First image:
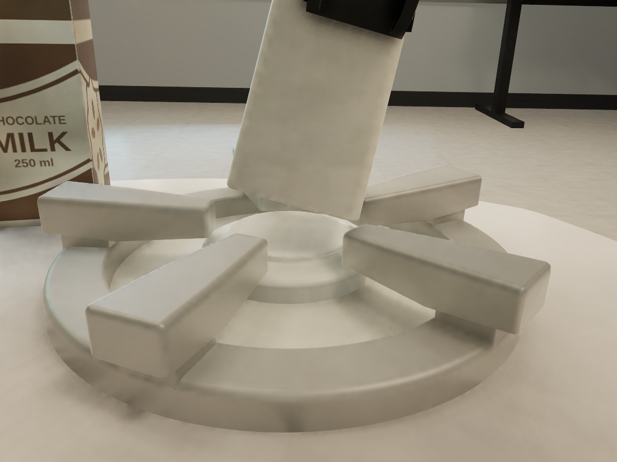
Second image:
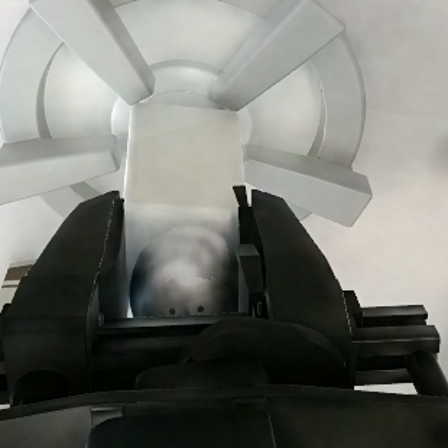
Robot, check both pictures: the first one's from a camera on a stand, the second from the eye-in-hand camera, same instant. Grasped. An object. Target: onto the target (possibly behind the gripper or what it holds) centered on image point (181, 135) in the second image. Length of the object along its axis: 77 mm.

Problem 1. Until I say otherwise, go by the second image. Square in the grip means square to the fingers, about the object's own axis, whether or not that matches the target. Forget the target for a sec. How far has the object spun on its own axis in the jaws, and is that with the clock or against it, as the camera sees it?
7 degrees with the clock
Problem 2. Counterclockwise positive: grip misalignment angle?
-7°
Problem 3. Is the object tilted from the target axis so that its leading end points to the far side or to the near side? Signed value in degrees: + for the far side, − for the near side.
13
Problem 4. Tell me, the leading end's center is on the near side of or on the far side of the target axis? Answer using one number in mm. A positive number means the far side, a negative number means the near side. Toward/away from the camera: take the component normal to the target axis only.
-3.2
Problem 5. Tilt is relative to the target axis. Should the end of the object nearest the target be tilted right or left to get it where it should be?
right
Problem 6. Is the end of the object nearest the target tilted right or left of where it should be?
left
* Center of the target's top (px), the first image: (288, 231)
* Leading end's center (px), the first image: (300, 184)
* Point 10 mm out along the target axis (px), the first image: (289, 198)
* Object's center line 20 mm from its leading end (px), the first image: (317, 114)
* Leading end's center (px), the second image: (180, 155)
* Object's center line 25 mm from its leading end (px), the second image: (180, 195)
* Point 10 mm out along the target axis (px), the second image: (179, 153)
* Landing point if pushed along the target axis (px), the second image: (183, 128)
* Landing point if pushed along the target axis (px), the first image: (299, 232)
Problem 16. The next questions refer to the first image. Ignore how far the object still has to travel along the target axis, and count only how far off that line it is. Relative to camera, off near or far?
Near
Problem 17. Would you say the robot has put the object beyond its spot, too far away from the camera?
No
